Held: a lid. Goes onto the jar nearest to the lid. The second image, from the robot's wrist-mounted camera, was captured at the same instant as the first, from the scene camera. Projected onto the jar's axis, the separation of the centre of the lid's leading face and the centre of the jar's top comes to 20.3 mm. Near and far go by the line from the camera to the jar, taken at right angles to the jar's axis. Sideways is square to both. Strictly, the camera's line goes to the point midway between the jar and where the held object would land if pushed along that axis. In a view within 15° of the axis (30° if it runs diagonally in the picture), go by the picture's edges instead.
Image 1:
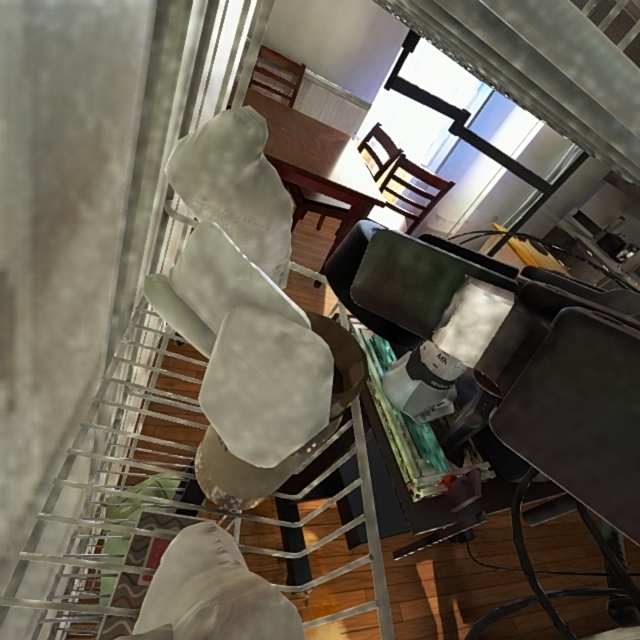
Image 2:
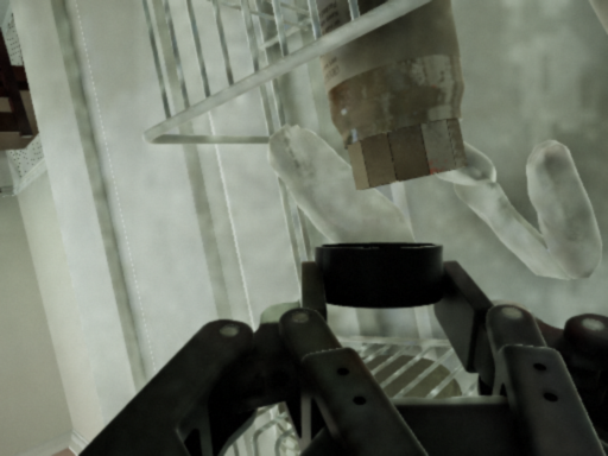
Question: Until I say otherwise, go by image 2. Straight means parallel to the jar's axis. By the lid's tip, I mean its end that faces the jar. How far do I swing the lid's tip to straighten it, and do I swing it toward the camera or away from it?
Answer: 5°, toward the camera
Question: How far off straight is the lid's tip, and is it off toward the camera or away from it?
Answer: 5°, away from the camera
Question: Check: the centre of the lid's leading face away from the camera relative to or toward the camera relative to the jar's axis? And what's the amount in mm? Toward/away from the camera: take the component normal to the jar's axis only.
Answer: Toward, 3.8 mm
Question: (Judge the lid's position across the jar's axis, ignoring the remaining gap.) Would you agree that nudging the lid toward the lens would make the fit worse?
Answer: Yes
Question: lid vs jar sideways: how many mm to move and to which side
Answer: 15.8 mm, right
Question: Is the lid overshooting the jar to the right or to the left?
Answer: left
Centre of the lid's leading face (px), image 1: [374, 300]
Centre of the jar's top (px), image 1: [322, 351]
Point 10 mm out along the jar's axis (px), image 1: [335, 333]
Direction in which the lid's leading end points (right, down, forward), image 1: [-0.57, 0.67, 0.47]
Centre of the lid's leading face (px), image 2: [377, 245]
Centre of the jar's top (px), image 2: [410, 179]
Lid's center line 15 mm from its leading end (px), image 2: [378, 287]
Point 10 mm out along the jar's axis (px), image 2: [416, 207]
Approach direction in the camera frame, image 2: [-0.21, -0.98, -0.05]
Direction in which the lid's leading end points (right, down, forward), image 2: [-0.02, -1.00, -0.01]
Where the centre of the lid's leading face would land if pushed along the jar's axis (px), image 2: [365, 188]
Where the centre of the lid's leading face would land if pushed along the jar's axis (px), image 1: [347, 336]
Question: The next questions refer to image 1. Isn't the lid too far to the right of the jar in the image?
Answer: Yes
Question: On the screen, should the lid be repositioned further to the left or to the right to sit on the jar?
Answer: It should be repositioned further to the left.
